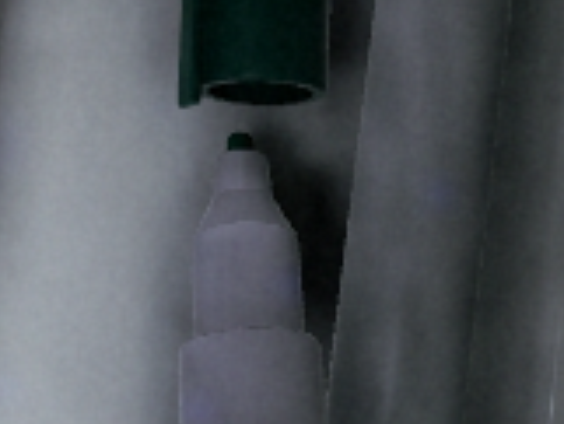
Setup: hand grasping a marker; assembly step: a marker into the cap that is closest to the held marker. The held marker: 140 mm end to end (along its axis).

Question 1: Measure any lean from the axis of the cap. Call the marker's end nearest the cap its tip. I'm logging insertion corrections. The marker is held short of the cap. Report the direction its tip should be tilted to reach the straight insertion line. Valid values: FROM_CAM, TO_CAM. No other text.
TO_CAM
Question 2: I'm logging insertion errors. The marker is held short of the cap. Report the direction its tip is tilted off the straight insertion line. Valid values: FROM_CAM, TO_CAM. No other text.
FROM_CAM
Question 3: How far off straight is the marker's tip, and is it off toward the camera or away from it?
19.0°, away from the camera
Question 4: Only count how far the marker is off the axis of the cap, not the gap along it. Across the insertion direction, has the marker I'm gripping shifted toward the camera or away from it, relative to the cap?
It has shifted away from the camera.
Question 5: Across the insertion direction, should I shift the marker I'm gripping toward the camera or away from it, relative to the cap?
I should shift it toward the camera.
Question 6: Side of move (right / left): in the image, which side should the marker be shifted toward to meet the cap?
Right
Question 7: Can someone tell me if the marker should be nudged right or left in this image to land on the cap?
It should be nudged right.
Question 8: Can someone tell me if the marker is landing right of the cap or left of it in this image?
It's landing left of it.
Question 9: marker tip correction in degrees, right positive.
4.2
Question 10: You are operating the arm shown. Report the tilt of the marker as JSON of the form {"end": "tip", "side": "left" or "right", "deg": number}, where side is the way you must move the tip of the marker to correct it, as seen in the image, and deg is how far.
{"end": "tip", "side": "right", "deg": 4.2}
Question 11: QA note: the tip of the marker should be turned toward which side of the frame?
Right
